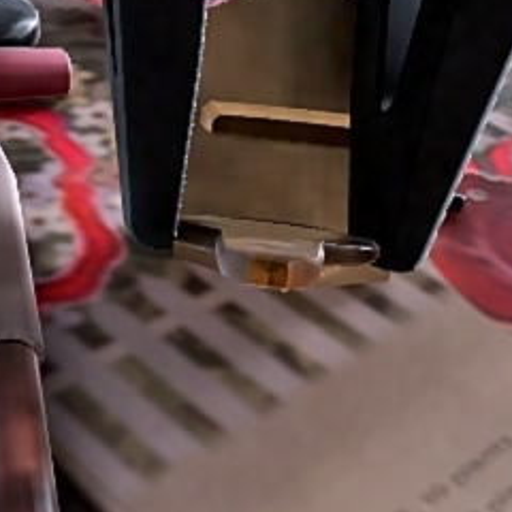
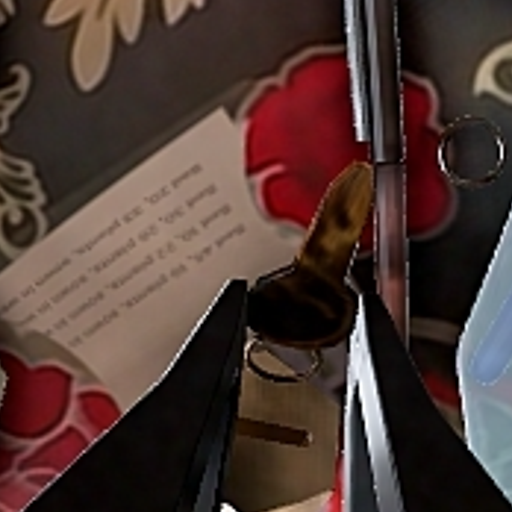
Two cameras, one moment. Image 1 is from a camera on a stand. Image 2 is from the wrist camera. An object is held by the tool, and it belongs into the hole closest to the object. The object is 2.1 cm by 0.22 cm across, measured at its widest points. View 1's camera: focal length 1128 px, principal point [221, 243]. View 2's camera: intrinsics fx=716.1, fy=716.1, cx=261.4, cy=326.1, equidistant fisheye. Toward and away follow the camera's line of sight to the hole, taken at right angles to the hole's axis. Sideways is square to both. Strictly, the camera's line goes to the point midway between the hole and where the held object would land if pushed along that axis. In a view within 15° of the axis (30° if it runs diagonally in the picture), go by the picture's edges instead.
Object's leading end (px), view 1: [270, 226]
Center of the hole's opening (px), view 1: [300, 126]
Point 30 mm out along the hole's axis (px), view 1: [307, 105]
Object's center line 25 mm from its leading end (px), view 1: [269, 241]
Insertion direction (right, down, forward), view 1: [0.05, -0.04, 1.00]
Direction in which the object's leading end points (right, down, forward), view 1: [0.04, -0.07, 1.00]
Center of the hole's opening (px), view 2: [256, 429]
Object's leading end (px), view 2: [273, 379]
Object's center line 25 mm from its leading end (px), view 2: [307, 299]
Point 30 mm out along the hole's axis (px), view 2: [298, 338]
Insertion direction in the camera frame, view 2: [-0.22, 0.58, 0.78]
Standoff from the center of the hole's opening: 0 mm
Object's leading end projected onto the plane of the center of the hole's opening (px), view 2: [272, 381]
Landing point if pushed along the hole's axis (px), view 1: [270, 226]
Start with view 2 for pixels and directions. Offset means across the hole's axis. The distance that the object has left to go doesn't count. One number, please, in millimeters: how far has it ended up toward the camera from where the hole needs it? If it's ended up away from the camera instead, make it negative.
-12 mm
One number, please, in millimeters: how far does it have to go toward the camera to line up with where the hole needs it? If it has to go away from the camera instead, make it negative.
+12 mm
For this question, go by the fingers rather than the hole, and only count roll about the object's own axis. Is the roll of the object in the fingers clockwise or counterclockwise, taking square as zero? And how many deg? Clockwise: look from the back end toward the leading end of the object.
1° clockwise
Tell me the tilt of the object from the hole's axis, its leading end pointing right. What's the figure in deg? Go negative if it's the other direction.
1
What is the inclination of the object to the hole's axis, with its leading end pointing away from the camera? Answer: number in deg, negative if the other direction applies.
-1
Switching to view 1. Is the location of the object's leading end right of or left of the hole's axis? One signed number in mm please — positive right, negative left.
-3
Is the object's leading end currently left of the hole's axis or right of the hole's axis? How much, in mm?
3 mm left
